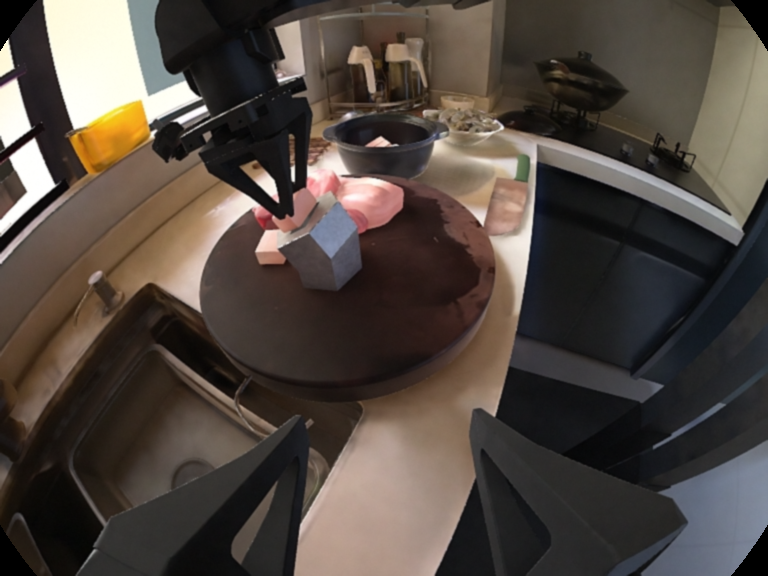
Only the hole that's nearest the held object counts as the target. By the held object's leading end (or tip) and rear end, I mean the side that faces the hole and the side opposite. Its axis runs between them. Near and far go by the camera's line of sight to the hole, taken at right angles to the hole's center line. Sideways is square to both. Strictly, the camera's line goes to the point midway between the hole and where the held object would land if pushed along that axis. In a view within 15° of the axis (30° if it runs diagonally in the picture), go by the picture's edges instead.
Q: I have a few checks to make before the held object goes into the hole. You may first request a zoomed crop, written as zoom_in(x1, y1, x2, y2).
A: zoom_in(230, 170, 330, 270)
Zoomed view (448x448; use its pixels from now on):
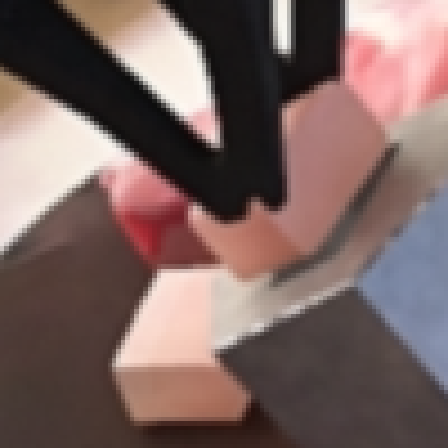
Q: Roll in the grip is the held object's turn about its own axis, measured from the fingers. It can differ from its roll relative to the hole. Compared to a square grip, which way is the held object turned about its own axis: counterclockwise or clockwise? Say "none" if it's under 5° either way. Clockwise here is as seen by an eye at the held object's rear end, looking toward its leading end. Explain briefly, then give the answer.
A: Across its leading end, its midline runs from (276, 274) to (357, 158)
Square in the fingers, that would run from (287, 268) to (346, 163)
So it's rolled about 10° clockwise
Final answer: clockwise
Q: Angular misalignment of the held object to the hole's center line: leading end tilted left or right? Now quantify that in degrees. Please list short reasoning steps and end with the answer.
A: Leading end at (318, 213)
10 mm back along its center line: (288, 176)
If it were straight, that would be at (287, 177)
The difference has a component of 0.6 px right
At about 5.08 px/mm, that's 0.6 / 5.08 = 0.1 mm
Its rear end leans asin(0.1 / 10) = 1° that way, so its leading end points left
Final answer: left, 1°
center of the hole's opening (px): (334, 212)
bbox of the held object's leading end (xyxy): [242, 142, 392, 288]
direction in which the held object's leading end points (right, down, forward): [0.49, 0.64, 0.59]
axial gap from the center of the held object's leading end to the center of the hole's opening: 2.1 mm
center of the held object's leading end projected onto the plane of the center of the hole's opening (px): (324, 221)
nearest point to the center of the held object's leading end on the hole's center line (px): (328, 205)
